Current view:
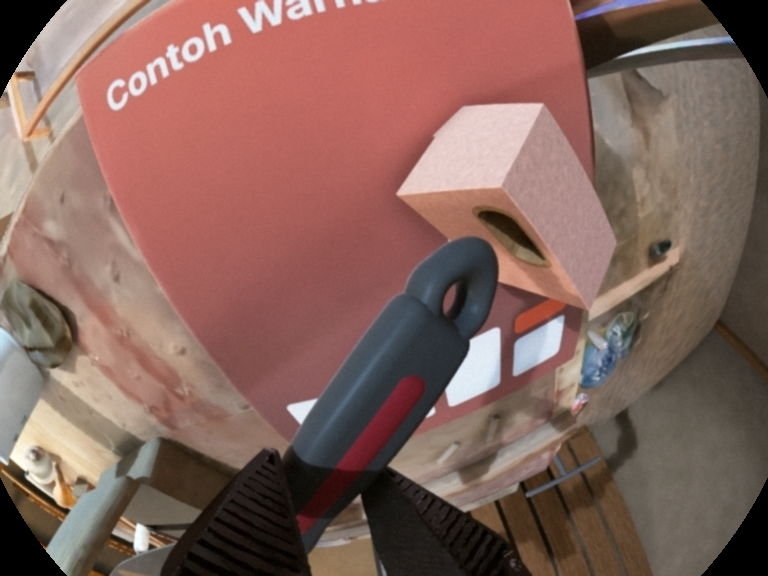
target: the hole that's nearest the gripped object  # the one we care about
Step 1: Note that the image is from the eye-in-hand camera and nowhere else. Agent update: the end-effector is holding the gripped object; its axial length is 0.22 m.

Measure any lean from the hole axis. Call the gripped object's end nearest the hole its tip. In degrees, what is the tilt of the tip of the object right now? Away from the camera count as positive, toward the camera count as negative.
+5.1°
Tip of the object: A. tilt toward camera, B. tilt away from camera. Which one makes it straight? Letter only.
A
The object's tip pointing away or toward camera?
away
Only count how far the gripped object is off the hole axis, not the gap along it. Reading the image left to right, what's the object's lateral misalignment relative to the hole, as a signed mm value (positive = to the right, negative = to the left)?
-7 mm
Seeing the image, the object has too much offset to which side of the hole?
The left
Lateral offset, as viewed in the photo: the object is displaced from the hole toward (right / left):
Left
